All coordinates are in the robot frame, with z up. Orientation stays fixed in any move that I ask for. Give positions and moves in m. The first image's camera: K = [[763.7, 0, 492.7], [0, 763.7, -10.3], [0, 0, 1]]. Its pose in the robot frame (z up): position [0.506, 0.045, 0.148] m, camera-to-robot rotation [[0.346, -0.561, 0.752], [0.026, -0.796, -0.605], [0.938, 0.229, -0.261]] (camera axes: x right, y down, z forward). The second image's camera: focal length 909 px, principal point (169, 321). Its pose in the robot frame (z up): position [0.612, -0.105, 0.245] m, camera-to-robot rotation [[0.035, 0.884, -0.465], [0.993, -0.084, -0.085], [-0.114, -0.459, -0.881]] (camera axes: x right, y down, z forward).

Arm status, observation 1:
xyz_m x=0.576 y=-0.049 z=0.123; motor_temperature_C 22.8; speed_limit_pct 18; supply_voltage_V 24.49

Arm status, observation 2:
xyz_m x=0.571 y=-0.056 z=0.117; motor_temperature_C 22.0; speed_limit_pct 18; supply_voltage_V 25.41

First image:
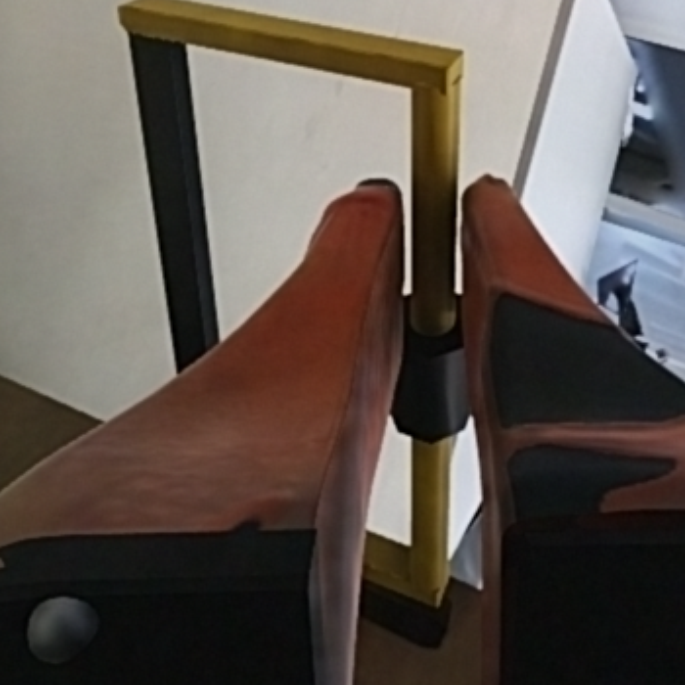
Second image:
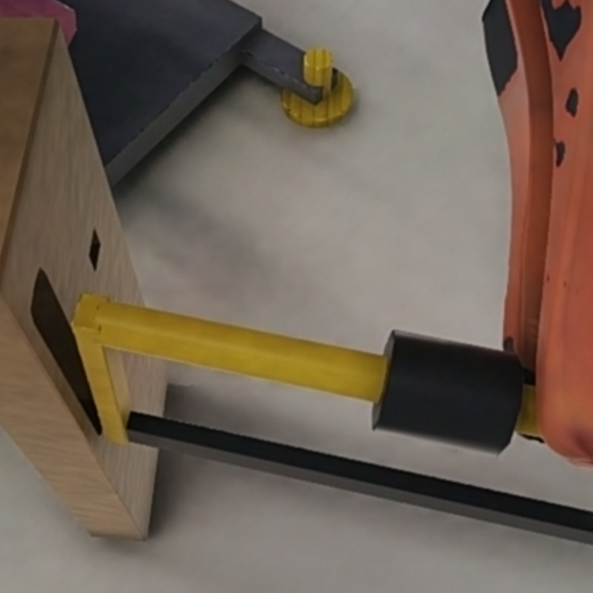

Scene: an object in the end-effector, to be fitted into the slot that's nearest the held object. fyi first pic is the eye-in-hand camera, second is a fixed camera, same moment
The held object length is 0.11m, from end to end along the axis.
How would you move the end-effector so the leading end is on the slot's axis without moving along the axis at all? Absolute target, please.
x=0.569 y=-0.056 z=0.118
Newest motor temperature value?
22.0 C
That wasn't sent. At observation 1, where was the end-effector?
x=0.576 y=-0.049 z=0.123
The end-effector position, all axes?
x=0.571 y=-0.056 z=0.117
